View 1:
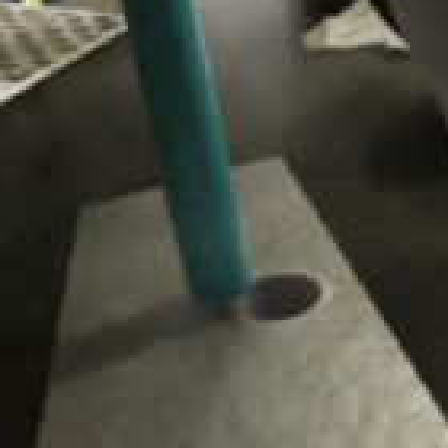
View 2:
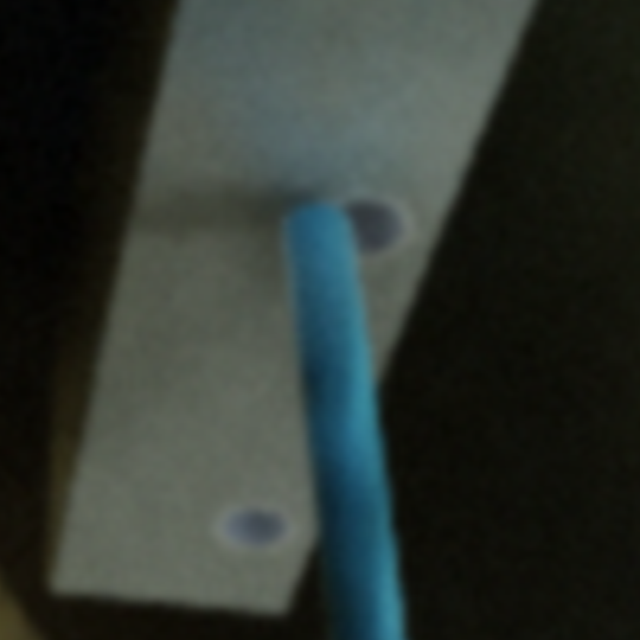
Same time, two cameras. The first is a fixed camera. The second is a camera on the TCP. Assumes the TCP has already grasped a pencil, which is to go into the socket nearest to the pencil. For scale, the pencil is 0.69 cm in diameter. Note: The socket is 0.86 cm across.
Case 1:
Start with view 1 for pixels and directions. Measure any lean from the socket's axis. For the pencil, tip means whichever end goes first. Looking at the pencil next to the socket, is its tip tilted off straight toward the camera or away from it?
Its tip is tilted off away from the camera.

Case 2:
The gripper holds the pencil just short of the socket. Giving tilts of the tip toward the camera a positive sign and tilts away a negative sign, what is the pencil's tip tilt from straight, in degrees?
-4°

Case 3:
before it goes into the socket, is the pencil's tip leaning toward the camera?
no

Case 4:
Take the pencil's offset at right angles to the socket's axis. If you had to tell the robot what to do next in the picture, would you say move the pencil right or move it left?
I'd say move it right.

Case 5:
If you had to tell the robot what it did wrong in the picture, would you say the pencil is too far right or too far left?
I'd say it's too far left.

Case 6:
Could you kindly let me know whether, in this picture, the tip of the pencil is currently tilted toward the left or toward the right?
The tip is tilted toward the left.

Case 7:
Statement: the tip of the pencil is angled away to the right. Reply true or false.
false

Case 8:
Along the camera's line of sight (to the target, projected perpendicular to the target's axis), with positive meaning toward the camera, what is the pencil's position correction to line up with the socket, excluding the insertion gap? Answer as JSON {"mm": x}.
{"mm": 1.6}

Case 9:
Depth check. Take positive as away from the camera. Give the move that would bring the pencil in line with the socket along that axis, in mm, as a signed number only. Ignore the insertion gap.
-1.6

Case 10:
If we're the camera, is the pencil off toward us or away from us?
away from us
